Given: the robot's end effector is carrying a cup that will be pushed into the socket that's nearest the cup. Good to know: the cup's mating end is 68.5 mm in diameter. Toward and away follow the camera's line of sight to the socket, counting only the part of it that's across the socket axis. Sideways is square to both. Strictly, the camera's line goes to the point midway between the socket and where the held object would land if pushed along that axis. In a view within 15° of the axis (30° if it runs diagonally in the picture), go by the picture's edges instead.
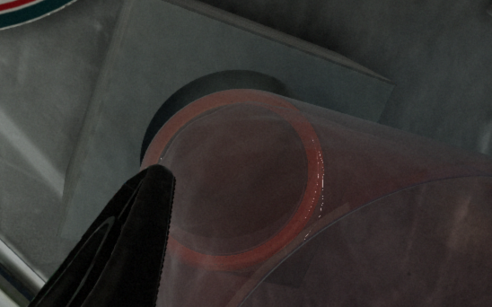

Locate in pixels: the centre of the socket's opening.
[231, 158]

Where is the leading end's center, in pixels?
[233, 182]

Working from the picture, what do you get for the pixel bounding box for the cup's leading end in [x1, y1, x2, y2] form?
[136, 87, 320, 268]

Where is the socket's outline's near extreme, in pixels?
[190, 82]

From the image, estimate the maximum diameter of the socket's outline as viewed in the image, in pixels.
183 px

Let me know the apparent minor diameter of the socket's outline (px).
162 px

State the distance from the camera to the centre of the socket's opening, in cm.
20.2 cm

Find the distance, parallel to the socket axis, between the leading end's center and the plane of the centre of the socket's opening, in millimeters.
33.6 mm

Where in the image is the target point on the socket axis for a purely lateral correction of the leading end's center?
[255, 200]

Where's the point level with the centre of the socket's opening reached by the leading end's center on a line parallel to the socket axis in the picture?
[212, 143]

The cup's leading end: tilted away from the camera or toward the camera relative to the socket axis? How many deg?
Away, 1°

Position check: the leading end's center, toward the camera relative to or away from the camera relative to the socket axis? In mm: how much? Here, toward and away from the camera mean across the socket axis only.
Toward, 9.7 mm

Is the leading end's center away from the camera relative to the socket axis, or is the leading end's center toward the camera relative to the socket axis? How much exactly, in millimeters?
Toward, 9.7 mm

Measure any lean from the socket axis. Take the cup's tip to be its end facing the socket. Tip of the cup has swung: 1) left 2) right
1
